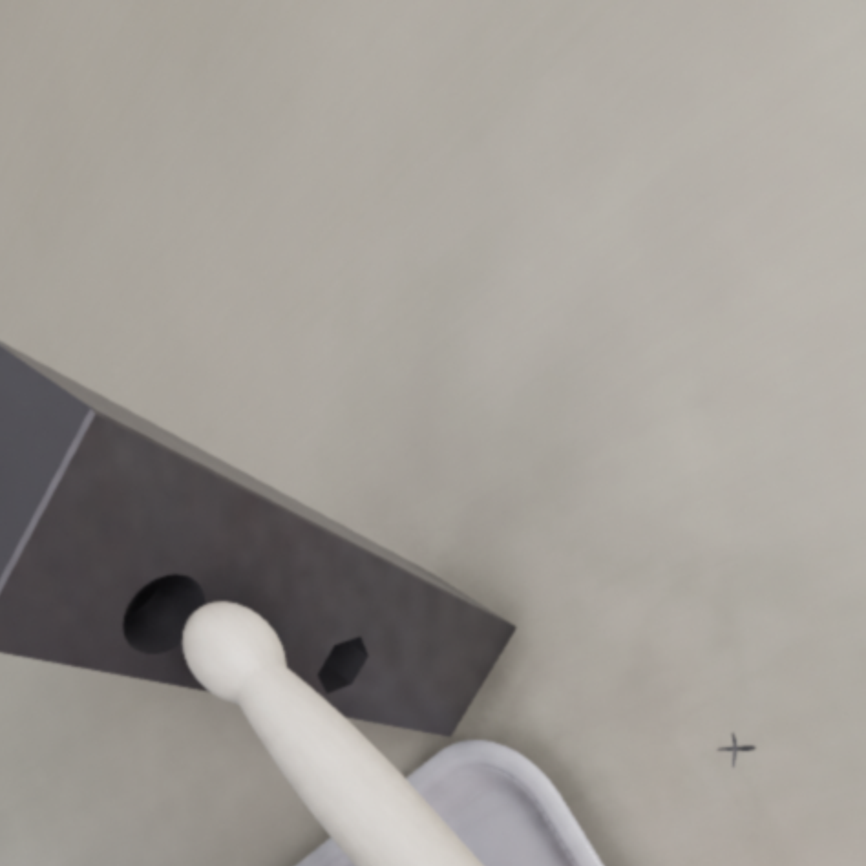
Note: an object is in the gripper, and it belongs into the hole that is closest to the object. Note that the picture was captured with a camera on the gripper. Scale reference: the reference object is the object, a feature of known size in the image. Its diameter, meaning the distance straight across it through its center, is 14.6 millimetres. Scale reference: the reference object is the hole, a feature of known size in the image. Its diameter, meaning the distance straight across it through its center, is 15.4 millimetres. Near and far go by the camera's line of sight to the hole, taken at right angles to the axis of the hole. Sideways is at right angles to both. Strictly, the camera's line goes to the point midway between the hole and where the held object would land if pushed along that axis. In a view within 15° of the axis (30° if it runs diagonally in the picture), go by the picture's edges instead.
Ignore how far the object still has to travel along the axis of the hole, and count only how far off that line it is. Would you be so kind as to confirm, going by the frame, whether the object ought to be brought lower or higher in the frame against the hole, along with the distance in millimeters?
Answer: Lower, 3.8 mm
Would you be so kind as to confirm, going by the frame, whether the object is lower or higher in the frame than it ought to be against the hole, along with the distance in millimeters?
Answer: Higher, 3.8 mm
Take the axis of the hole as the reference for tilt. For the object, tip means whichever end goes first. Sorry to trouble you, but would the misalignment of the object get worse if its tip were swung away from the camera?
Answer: No
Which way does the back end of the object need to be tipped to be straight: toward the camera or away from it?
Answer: The back end needs to be tipped toward the camera.
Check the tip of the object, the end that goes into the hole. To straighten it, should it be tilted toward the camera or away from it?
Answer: Away from it
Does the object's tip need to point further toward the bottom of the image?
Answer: Yes
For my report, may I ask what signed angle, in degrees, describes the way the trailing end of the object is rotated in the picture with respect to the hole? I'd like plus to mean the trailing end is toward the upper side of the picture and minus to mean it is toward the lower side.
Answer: -9°
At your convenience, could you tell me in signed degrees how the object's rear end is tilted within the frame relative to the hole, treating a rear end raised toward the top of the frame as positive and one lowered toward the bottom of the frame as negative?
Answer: -9°
